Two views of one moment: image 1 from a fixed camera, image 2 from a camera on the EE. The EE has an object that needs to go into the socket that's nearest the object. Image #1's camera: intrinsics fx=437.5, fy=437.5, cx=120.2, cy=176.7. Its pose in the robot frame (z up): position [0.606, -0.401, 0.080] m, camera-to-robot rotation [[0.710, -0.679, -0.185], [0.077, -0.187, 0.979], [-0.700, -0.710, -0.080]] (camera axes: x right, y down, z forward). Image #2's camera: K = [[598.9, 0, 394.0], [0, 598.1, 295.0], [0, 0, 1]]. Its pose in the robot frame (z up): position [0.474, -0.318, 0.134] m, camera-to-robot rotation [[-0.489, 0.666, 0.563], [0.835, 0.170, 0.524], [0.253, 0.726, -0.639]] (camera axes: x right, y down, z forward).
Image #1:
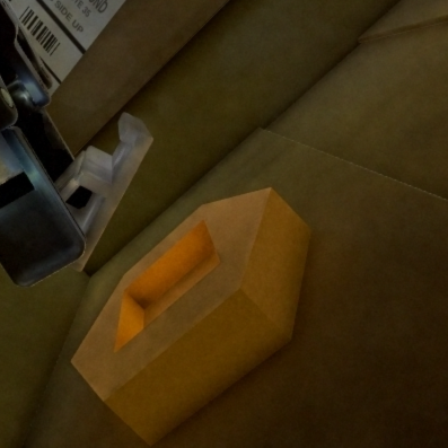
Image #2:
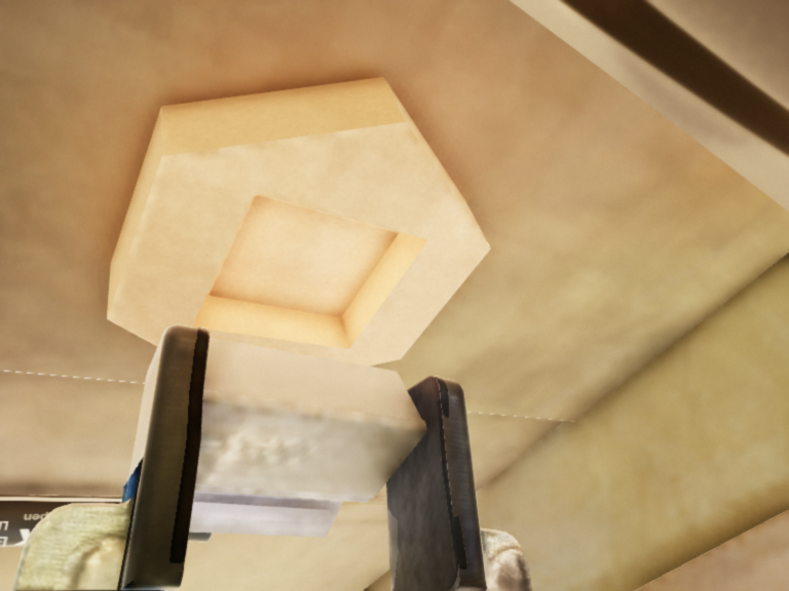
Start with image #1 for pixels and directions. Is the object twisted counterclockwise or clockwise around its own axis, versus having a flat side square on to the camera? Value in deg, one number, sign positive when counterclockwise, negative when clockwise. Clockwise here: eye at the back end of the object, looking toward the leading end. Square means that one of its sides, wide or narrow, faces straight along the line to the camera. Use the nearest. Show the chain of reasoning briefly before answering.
Across its leading end, its midline runs from [85, 244] to [148, 128]
Square to the camera, that would run from [85, 248] to [146, 127]
So it's rolled about 13° clockwise
=> -13
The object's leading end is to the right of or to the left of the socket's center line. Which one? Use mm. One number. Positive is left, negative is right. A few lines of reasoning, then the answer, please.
Leading end at [116, 188], socket at [164, 278]
Gap along the axis ≈ 35.1 mm
Pushed straight in, it lands at [193, 266]
Its miss has a component of 29.5 px right
Scale that way ≈ 3.03 px/mm
Offset = 29.5 / 3.03 = 9.7 mm
=> -9.7
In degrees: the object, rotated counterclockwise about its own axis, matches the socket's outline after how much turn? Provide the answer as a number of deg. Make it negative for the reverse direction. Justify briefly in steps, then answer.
Across its leading end, its midline runs from [85, 244] to [148, 128]
Matched to the socket, that would run from [85, 243] to [148, 128]
So it's rolled about 1° counterclockwise
=> -1
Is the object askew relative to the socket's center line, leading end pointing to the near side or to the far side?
Far side
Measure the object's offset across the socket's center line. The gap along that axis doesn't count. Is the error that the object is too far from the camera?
No
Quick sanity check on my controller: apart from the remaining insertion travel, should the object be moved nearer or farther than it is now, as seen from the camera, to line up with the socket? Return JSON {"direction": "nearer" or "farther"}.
{"direction": "farther"}
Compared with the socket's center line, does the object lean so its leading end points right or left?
Right
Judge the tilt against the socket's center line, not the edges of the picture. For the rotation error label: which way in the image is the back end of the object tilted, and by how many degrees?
Left, 18°
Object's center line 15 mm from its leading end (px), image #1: [72, 166]
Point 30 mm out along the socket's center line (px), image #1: [102, 217]
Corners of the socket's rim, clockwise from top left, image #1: [123, 290], [203, 219], [220, 262], [113, 353]
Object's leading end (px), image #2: [270, 434]
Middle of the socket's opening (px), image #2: [309, 283]
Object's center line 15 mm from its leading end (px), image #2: [280, 487]
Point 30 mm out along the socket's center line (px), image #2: [332, 384]
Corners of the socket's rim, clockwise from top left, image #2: [254, 192], [428, 239], [349, 349], [191, 327]
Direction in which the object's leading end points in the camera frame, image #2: [-0.30, -0.47, 0.83]
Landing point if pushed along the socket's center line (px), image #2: [253, 310]
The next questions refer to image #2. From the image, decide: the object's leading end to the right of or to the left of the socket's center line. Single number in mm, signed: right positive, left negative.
-14.6
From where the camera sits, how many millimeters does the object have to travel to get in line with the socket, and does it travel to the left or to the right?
14.6 mm, to the right
